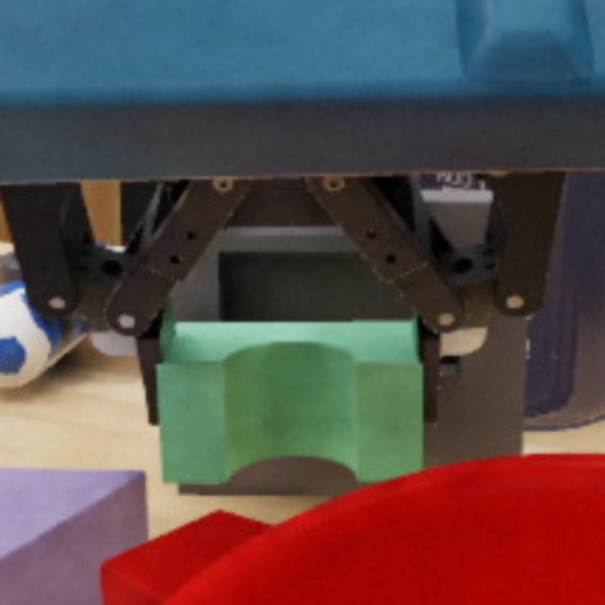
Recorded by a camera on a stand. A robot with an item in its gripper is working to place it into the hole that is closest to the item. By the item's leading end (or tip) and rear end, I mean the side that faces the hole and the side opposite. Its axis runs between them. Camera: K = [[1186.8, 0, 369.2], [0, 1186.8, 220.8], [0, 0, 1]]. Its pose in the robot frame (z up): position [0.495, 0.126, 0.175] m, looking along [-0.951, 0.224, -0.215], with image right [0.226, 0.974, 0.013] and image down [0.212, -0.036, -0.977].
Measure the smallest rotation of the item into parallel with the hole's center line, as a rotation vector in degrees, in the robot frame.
[0, -1, 0]

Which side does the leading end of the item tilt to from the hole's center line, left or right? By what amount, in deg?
0°

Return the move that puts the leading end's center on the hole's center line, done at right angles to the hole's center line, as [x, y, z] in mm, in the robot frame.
[2.9, 12.2, 14.2]

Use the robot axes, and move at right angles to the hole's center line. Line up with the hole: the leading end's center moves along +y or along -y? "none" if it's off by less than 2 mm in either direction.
+y

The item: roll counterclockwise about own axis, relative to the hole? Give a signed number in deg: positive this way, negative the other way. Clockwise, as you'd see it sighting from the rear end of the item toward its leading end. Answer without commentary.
1

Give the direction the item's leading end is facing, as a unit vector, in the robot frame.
[-0.97, 0.22, 0.01]

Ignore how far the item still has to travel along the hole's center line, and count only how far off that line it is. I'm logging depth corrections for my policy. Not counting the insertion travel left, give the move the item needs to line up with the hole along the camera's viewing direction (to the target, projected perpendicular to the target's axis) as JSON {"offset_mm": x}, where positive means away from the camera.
{"offset_mm": -15.6}

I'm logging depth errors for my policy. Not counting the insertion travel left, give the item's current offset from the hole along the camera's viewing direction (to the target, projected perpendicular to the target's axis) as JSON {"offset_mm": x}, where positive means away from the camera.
{"offset_mm": 15.6}

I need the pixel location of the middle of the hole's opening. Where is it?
[340, 314]

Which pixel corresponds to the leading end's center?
[298, 377]

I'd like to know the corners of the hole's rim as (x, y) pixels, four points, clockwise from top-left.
[218, 250], [464, 253], [460, 376], [220, 374]

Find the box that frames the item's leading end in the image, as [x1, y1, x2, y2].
[176, 320, 417, 433]

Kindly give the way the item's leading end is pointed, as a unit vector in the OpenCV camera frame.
[0.00, -0.23, 0.97]

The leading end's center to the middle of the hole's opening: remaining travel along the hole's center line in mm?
Hard to tell at this size: probably 0 to 33 mm. A closer look would help.

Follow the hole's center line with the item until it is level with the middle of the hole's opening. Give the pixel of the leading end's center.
[301, 356]
